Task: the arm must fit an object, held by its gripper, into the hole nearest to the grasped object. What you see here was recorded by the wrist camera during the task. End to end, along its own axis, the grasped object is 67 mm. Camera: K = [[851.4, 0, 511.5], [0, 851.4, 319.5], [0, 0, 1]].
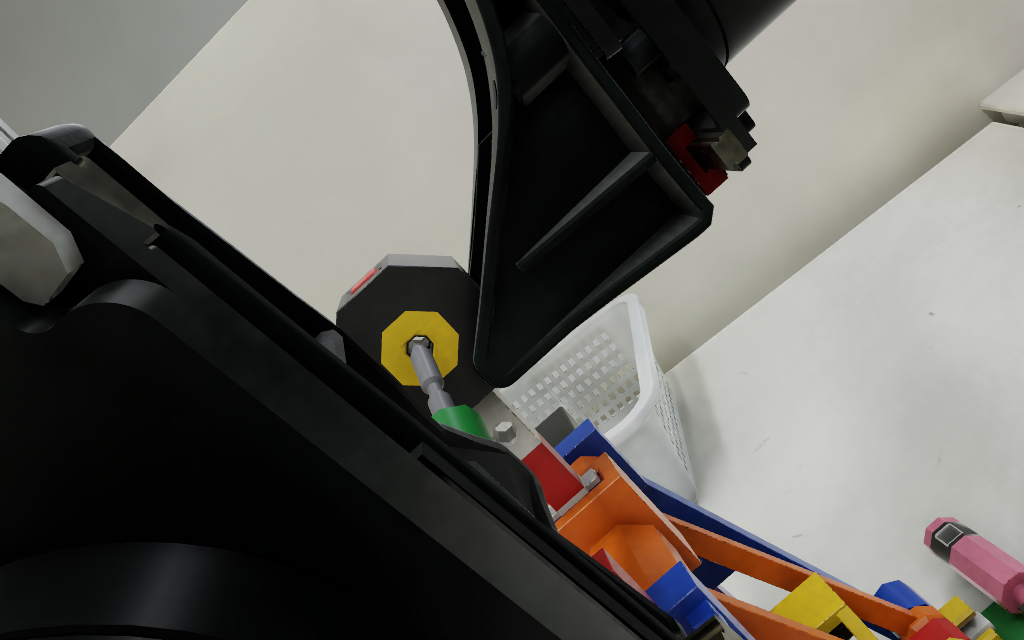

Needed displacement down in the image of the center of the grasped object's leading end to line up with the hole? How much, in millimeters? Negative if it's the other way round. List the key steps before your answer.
Leading end at (417, 347), hole at (420, 348)
Gap along the axis ≈ 16.2 mm
Pushed straight in, it lands at (415, 335)
Its miss has a component of 13.4 px up in the image
Scale that way ≈ 3.38 px/mm
Offset = 13.4 / 3.38 = 4.0 mm
Final answer: 4.0
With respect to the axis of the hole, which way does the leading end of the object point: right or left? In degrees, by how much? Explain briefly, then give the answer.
Leading end at (417, 347)
30 mm back along its center line: (447, 420)
If it were straight, that would be at (421, 376)
The difference has a component of 25.7 px right
At about 4.19 px/mm, that's 25.7 / 4.19 = 6.1 mm
Its rear end leans asin(6.1 / 30) = 12° that way, so its leading end points left
Final answer: 12 degrees left
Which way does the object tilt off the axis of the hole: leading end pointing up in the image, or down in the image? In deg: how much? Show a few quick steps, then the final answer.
Leading end at (417, 347)
30 mm back along its center line: (447, 420)
If it were straight, that would be at (421, 376)
The difference has a component of 49.2 px down in the image
At about 4.03 px/mm, that's 49.2 / 4.03 = 12.2 mm
Its rear end leans asin(12.2 / 30) = 24° that way, so its leading end points up in the image
Final answer: 24 degrees up
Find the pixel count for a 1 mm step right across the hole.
3.5
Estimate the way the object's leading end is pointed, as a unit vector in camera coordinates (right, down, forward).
[-0.33, -0.56, 0.76]
